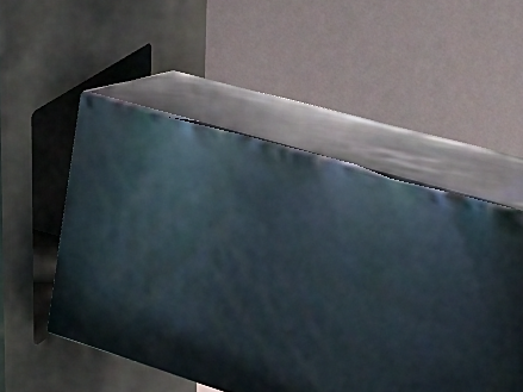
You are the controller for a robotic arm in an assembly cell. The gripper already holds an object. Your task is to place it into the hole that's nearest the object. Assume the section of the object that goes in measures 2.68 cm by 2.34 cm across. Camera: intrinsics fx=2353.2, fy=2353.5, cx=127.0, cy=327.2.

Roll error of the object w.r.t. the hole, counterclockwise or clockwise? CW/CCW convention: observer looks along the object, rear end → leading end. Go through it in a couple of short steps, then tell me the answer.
Across its leading end, its midline runs from [90, 313] to [125, 78]
Matched to the hole, that would run from [104, 306] to [110, 84]
So it's rolled about 13° clockwise
Final answer: clockwise
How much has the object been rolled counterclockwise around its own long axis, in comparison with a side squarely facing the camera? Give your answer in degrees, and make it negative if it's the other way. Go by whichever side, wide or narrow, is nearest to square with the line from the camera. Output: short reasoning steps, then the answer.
Across its leading end, its midline runs from [90, 313] to [125, 78]
Square to the camera, that would run from [73, 315] to [141, 79]
So it's rolled about 16° counterclockwise
Final answer: 16
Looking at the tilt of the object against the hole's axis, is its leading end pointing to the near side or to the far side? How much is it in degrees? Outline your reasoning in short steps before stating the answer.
If it were straight, the object would be seen about 62° from end-on
It's seen about 62° from end-on
Its rear end leans 62 - 62 = 0°
Final answer: 0°
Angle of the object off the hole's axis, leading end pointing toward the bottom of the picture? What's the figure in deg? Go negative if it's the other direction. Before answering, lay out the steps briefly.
Leading end at [107, 197]
30 mm back along its center line: [353, 269]
If it were straight, that would be at [353, 263]
The difference has a component of 5.7 px toward the bottom of the picture
At about 9.66 px/mm, that's 5.7 / 9.66 = 0.6 mm
Its rear end leans asin(0.6 / 30) = 1° that way, so its leading end points toward the top of the picture
Final answer: -1
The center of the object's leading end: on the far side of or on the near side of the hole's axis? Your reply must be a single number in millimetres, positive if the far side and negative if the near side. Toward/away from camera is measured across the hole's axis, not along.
-0.1
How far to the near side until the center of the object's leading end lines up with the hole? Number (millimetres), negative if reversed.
-0.1
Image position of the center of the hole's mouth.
[93, 192]
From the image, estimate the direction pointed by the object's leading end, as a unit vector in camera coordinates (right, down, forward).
[-0.85, -0.27, 0.44]
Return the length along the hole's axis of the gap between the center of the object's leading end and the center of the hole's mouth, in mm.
1.9 mm
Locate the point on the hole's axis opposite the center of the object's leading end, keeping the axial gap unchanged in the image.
[108, 196]
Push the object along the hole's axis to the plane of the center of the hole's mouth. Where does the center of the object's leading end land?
[92, 194]
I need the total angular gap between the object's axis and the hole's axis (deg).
1°
